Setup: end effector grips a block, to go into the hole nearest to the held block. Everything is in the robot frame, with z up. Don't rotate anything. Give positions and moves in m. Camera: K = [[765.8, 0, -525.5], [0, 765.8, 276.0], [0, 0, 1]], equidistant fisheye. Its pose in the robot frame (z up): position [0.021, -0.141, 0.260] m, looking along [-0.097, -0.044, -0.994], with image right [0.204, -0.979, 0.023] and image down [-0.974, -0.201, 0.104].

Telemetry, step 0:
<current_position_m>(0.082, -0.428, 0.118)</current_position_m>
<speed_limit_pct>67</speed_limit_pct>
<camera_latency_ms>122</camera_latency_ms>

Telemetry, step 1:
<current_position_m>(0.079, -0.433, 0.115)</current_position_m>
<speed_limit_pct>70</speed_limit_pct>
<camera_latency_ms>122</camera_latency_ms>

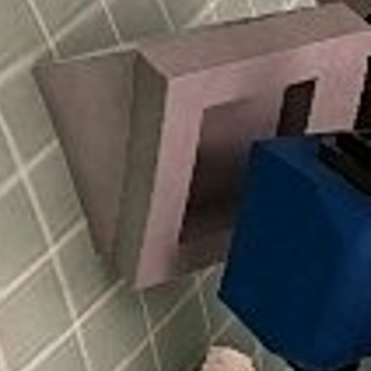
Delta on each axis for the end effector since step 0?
(-0.003, -0.005, -0.003)
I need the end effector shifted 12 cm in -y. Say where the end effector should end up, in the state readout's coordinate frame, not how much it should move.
(0.079, -0.553, 0.115)
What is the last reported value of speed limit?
70%
